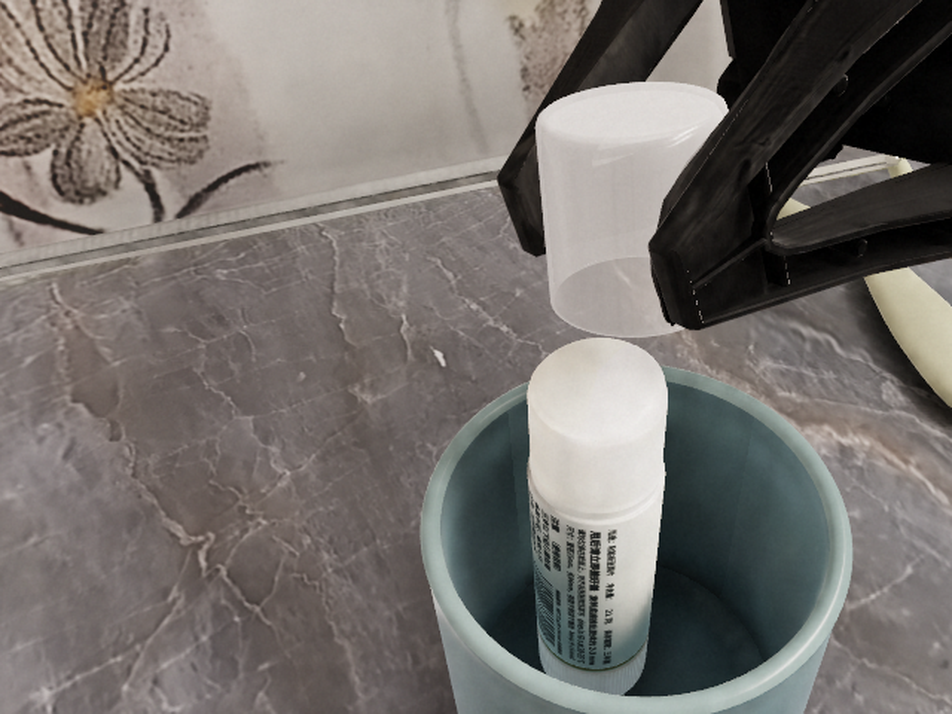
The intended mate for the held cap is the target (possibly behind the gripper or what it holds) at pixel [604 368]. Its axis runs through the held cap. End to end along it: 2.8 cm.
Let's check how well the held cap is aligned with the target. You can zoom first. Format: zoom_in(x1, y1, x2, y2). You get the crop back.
zoom_in(350, 70, 840, 560)
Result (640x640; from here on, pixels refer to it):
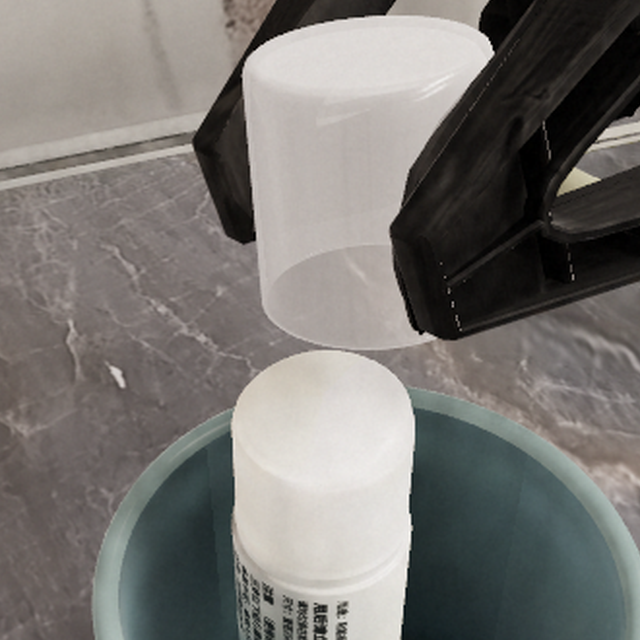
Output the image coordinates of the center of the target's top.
[332, 391]
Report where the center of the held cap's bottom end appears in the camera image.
[374, 292]
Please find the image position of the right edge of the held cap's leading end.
[490, 287]
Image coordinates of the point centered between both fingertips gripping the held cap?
[325, 229]
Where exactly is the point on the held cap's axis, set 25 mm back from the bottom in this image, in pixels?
[366, 76]
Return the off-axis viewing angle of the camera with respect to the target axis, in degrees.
45 deg
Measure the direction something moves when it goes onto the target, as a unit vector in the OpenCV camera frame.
[0.09, 0.71, 0.69]
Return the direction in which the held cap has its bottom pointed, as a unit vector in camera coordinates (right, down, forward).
[0.13, 0.84, 0.52]
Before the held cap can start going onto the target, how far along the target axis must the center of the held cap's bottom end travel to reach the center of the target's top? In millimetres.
18 mm
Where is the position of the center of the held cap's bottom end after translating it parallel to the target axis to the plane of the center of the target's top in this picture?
[369, 401]
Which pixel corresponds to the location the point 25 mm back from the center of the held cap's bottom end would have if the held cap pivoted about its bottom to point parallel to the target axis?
[382, 98]
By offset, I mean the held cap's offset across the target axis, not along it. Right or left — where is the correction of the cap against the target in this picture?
Left
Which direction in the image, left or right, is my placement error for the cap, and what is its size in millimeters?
Right, 5 mm
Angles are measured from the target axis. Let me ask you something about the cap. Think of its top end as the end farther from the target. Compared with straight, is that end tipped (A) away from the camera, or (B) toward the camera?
A
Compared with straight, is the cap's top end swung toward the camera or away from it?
The top end is swung away from the camera.
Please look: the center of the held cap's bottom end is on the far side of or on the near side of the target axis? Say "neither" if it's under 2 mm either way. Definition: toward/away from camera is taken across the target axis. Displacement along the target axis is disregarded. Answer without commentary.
neither
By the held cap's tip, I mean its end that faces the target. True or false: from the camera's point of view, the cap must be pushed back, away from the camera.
True
